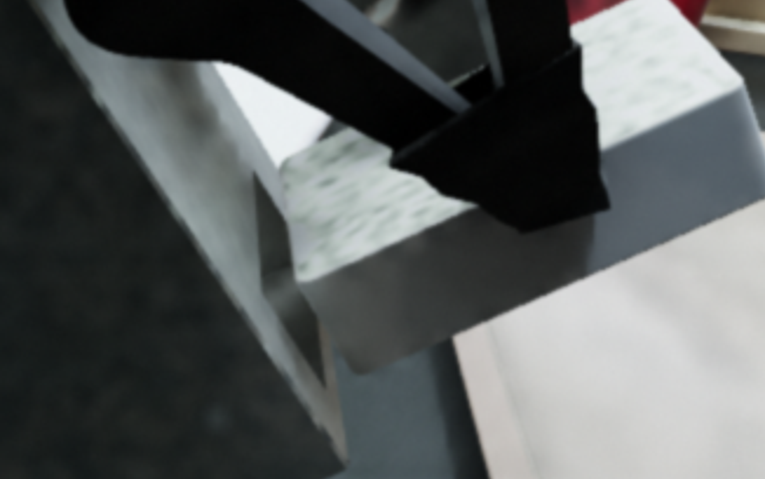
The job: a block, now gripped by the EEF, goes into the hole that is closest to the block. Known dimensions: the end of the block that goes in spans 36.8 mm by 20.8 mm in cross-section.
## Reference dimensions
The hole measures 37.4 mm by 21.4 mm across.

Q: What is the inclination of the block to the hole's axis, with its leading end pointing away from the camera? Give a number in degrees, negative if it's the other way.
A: -1
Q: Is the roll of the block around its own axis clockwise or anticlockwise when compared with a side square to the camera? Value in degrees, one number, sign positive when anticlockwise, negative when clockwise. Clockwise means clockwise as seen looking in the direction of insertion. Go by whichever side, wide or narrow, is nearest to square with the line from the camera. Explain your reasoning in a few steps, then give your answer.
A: Across its leading end, its midline runs from (284, 218) to (339, 308)
Square to the camera, that would run from (287, 206) to (339, 323)
So it's rolled about 35° anticlockwise
Final answer: 35
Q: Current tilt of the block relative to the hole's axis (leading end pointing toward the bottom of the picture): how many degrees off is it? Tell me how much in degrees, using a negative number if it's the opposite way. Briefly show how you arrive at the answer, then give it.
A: Leading end at (313, 264)
50 mm back along its center line: (594, 135)
If it were straight, that would be at (592, 132)
The difference has a component of 4.0 px toward the bottom of the picture
At about 6.32 px/mm, that's 4.0 / 6.32 = 0.6 mm
Its back end leans asin(0.6 / 50) = 1° that way, so its leading end points toward the top of the picture
Final answer: -1
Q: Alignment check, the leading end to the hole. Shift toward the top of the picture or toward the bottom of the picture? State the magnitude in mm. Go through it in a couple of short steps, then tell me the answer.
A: Leading end at (313, 264), hole at (287, 273)
Gap along the axis ≈ 4.5 mm
Pushed straight in, it lands at (288, 276)
Its miss has a component of 3.4 px toward the bottom of the picture
Scale that way ≈ 6.12 px/mm
Offset = 3.4 / 6.12 = 0.6 mm
Final answer: 0.6 mm up
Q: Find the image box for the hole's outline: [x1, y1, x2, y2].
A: [252, 167, 327, 392]
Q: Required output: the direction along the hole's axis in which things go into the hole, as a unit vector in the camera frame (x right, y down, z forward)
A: [-0.89, 0.44, 0.12]
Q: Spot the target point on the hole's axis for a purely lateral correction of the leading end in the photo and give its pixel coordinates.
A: (311, 261)
